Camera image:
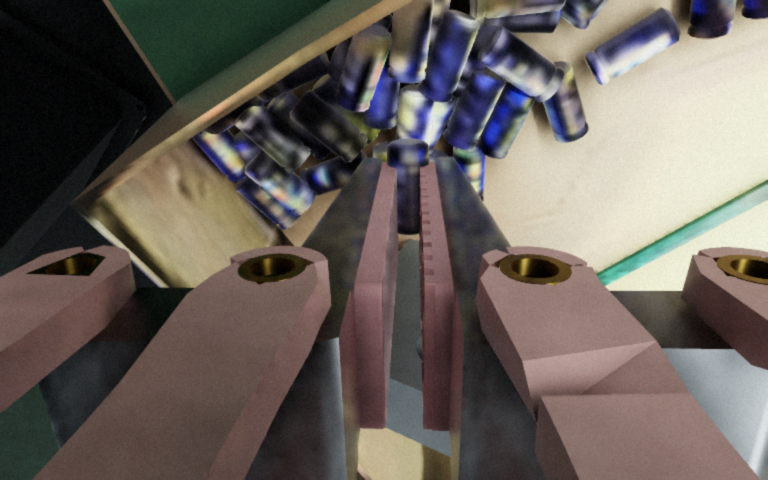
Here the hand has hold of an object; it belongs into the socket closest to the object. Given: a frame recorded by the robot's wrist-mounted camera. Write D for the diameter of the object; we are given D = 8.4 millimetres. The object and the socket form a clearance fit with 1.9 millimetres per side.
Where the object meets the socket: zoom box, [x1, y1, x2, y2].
[240, 40, 600, 400]
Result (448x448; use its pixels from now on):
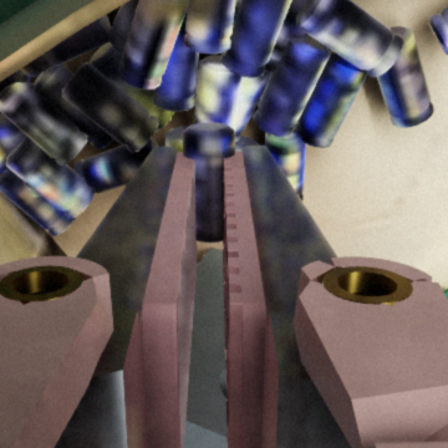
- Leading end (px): x=210, y=235
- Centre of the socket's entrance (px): x=250, y=382
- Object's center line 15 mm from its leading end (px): x=208, y=147
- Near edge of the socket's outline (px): x=250, y=407
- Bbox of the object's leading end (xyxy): [186, 226, 235, 244]
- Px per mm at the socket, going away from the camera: 4.1
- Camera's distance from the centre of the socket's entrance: 13.1 cm
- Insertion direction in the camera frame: [0.04, 0.78, 0.63]
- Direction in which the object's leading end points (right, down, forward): [0.04, 0.92, 0.38]
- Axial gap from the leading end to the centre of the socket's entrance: 32.3 mm
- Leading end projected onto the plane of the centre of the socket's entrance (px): x=212, y=363
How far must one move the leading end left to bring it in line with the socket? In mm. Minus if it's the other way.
-7.4
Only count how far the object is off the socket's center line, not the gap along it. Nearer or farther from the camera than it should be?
farther
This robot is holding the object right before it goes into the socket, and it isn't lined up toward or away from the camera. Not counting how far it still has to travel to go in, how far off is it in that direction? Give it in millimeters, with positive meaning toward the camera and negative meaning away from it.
-4.4 mm
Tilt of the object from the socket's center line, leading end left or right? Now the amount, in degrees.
Right, 1°
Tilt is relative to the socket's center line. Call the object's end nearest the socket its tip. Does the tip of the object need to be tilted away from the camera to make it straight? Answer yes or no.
yes
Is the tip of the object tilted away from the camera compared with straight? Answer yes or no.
no
